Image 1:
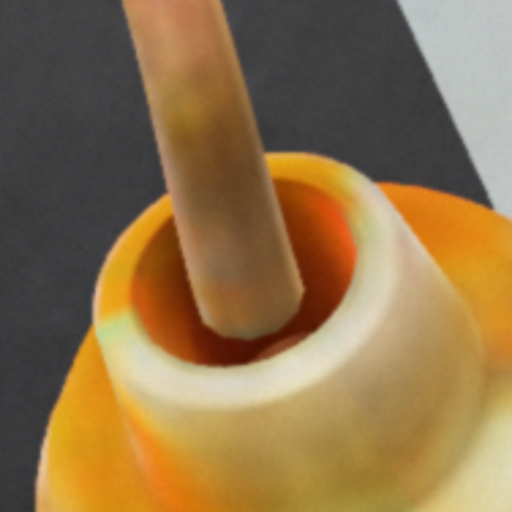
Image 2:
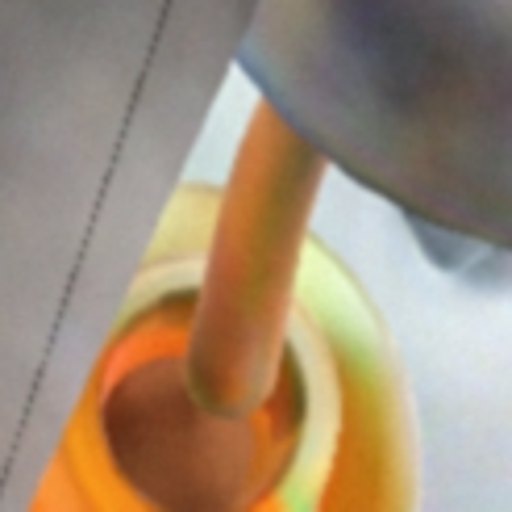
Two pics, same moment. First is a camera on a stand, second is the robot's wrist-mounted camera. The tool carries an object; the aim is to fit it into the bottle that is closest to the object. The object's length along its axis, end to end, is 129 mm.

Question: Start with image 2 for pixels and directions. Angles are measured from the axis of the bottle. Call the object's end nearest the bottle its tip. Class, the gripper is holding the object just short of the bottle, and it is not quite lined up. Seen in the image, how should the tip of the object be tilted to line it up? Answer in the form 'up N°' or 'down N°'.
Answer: up 4°
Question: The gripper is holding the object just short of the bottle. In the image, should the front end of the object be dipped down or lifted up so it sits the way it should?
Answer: up
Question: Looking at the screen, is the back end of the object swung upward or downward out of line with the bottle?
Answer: upward
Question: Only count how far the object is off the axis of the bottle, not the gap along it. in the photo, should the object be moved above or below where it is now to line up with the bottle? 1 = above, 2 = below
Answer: 2
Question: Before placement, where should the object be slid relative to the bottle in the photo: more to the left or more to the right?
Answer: It should be slid more to the left.
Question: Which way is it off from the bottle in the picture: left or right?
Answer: Right
